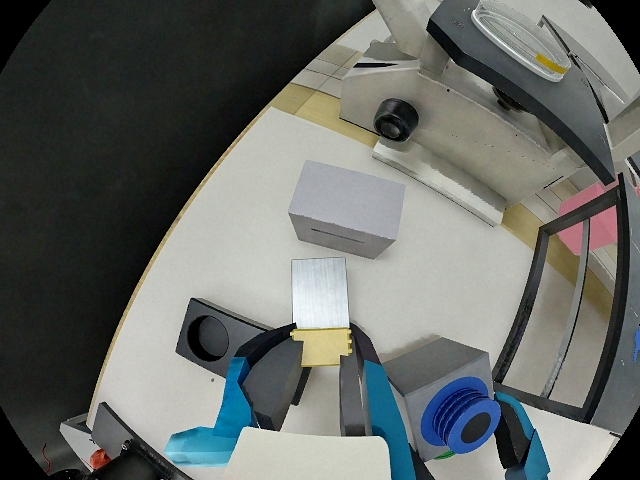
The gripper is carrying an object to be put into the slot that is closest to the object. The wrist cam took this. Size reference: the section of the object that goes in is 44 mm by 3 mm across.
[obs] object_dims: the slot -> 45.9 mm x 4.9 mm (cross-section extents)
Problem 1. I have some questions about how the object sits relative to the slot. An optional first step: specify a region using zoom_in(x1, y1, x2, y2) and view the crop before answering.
zoom_in(240, 190, 470, 420)
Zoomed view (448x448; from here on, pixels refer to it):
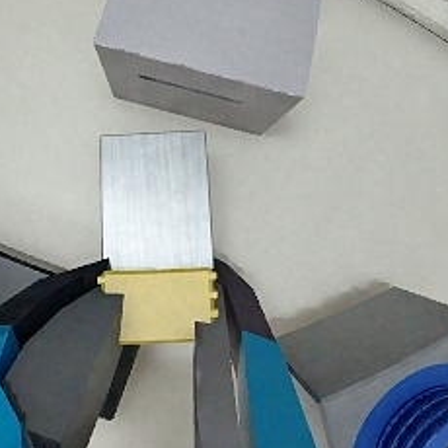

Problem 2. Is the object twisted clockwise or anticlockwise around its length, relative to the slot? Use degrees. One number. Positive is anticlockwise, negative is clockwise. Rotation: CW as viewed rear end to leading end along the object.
3.7

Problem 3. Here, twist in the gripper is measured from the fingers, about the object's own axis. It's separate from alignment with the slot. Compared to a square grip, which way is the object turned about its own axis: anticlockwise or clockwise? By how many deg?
0.0 deg

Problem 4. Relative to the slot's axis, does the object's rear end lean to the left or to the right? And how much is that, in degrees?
right, 17.3 deg

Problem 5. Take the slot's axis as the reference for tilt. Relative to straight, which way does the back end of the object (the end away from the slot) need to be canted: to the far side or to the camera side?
Far side

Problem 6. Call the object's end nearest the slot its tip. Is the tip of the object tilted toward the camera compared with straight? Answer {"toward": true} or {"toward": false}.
{"toward": false}

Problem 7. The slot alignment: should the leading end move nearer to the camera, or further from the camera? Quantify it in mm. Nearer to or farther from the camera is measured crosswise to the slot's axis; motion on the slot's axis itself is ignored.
Can't tell exactly from this view: somewhere between 4.0 mm nearer and 9.0 mm further. I'd look again from closer, or from another side.

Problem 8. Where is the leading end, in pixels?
(152, 133)

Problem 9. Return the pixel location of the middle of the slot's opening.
(190, 89)

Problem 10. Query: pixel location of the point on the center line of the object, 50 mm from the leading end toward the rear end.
(157, 254)

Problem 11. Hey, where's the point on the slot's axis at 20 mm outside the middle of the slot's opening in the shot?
(178, 134)

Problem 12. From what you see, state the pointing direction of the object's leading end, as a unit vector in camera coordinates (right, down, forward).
[-0.04, -0.94, 0.35]

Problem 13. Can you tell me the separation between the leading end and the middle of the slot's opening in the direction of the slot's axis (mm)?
22.7 mm

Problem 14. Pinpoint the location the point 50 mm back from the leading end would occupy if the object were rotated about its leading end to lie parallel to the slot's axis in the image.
(119, 249)
